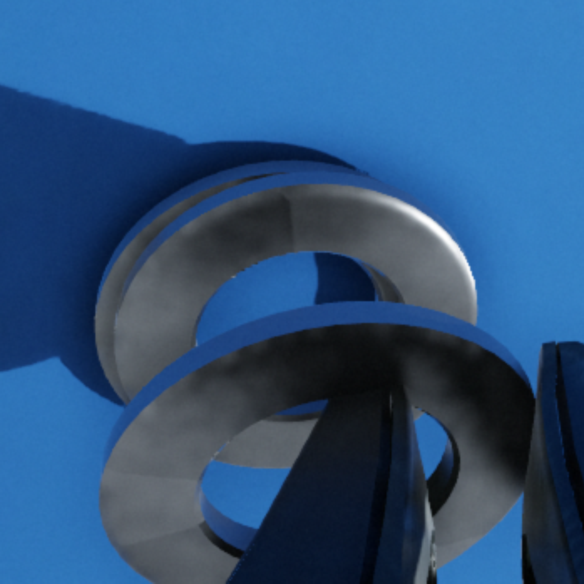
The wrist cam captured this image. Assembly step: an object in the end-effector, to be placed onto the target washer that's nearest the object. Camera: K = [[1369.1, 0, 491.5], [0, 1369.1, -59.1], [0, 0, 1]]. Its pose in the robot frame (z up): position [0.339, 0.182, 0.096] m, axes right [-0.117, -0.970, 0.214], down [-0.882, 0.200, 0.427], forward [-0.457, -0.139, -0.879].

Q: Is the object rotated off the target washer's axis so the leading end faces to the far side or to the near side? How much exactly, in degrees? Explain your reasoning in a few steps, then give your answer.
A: If it were straight, the object would be seen about 46° from end-on
It's seen about 53° from end-on
Its rear end leans 53 - 46 = 7° to the far side, so its leading end points to the near side
So: near side, 7°
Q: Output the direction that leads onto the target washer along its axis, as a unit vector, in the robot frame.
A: [0.00, 0.00, -1.00]
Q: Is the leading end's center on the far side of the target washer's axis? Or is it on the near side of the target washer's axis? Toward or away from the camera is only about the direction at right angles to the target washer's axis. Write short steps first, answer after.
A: Leading end at (324, 451), target washer at (301, 339)
Gap along the axis ≈ 18.2 mm
Pushed straight on, it lands at (300, 281)
Its miss has a component of 56.7 px to the near side
Scale that way ≈ 9.55 px/mm
Offset = 56.7 / 9.55 = 5.9 mm
So: near side
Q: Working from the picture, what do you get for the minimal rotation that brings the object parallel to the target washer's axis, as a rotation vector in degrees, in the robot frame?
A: [0, 7, 0]
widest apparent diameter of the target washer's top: 367 px
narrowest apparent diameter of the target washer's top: 277 px
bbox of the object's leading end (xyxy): [99, 297, 534, 583]
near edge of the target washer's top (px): (281, 190)
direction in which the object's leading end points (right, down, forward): [-0.22, -0.54, 0.81]
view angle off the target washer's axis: 42°
